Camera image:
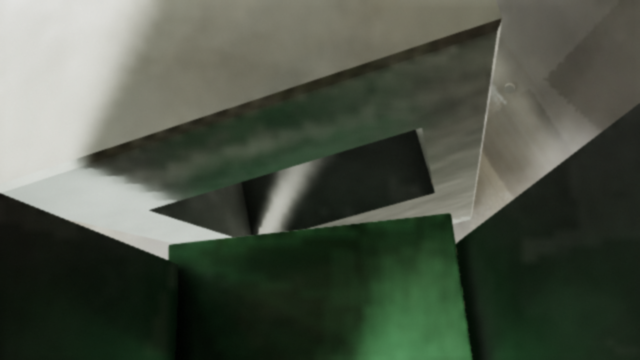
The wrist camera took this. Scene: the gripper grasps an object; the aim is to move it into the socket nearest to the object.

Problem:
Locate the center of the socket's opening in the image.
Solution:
(316, 200)
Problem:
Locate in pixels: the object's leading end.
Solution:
(328, 249)
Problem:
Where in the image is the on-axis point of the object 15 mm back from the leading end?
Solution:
(336, 346)
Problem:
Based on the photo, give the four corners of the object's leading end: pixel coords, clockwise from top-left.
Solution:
(167, 244), (451, 212), (440, 253), (254, 272)
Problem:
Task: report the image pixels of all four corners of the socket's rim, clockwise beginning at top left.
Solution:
(148, 210), (421, 127), (434, 193), (253, 243)
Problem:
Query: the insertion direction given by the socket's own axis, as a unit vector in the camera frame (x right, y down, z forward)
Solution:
[-0.22, -0.93, 0.28]
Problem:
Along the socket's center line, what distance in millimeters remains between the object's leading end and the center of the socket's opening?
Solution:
8.1 mm
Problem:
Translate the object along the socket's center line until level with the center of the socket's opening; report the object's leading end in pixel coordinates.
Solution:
(317, 202)
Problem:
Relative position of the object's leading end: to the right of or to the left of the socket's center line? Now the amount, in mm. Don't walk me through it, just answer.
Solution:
Right, 0.1 mm
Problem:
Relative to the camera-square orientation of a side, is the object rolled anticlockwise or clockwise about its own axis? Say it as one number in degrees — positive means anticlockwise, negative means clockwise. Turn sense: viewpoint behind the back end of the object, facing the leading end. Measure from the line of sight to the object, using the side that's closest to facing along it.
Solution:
+9
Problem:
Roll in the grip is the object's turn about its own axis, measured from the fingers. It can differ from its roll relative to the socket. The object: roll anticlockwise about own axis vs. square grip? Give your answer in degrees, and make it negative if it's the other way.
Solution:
+8
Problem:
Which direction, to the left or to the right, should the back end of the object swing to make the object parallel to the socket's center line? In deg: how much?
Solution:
Right, 8 degrees
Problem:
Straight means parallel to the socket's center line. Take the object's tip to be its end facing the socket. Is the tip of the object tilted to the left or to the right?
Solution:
The tip is tilted to the right.
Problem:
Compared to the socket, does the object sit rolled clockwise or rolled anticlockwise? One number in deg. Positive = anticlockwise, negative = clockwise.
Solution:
-4
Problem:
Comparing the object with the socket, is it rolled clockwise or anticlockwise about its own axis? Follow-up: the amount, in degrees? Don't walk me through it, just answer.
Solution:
Clockwise, 4 degrees
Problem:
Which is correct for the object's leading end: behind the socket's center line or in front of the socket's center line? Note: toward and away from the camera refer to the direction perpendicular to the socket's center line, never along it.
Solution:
Behind
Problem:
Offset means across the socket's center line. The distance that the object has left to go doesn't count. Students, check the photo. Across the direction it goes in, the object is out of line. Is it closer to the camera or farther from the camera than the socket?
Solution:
Farther
